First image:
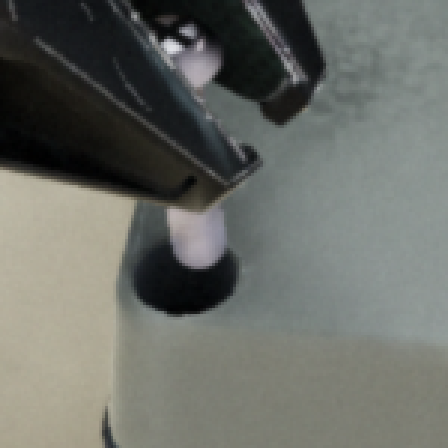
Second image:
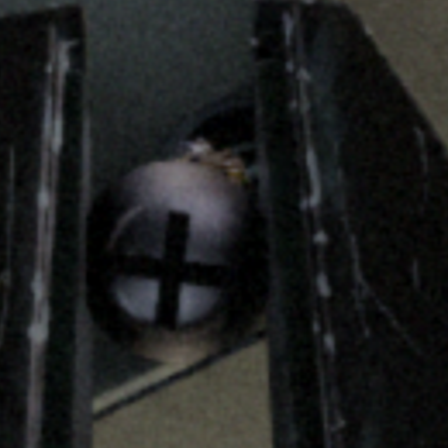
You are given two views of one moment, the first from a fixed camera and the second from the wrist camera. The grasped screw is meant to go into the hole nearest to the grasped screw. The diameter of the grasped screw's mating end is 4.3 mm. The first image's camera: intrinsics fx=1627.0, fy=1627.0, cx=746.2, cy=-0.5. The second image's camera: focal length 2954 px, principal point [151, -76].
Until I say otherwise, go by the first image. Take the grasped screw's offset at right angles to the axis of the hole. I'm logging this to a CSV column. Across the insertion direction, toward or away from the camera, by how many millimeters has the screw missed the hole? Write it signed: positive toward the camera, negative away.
-1.4
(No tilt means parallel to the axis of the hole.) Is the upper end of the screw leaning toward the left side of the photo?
Yes
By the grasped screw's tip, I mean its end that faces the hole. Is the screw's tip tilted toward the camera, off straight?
Yes.
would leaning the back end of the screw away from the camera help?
no
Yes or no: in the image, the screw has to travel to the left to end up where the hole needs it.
Yes
